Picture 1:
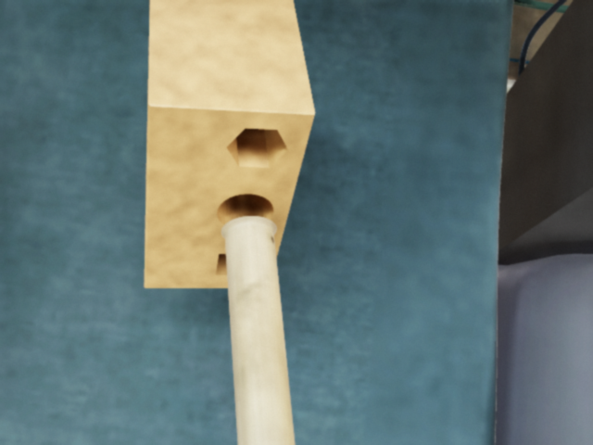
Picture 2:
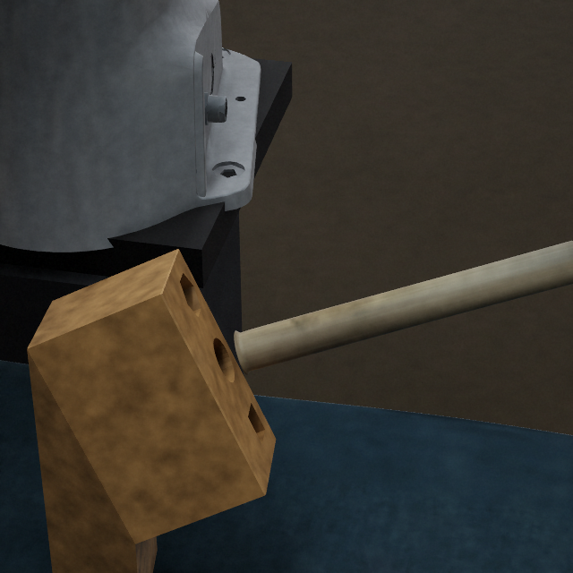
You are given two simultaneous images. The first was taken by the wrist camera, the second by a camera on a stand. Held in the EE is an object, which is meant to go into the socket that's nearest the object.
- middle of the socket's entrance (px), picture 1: (245, 212)
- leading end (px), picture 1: (249, 230)
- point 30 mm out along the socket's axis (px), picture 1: (253, 293)
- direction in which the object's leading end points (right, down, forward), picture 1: [-0.10, -0.85, 0.52]
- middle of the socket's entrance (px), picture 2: (224, 360)
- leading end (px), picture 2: (241, 352)
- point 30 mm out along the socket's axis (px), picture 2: (297, 331)
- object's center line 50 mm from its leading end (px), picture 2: (370, 317)
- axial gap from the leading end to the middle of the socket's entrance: 7.1 mm
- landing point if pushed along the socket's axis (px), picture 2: (224, 359)
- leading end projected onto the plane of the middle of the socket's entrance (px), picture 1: (247, 212)

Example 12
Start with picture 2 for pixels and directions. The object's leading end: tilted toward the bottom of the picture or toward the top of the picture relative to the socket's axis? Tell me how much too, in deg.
up, 6 deg

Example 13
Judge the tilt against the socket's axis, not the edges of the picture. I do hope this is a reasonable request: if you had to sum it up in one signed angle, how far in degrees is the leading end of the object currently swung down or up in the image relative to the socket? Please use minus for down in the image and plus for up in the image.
+6°

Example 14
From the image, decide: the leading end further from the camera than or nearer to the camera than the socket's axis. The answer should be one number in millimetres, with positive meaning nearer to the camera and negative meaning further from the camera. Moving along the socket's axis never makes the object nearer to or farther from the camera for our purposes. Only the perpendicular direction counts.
-0.6

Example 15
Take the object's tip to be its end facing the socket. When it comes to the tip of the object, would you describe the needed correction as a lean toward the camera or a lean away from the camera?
Away

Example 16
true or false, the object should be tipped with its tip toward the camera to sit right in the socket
false
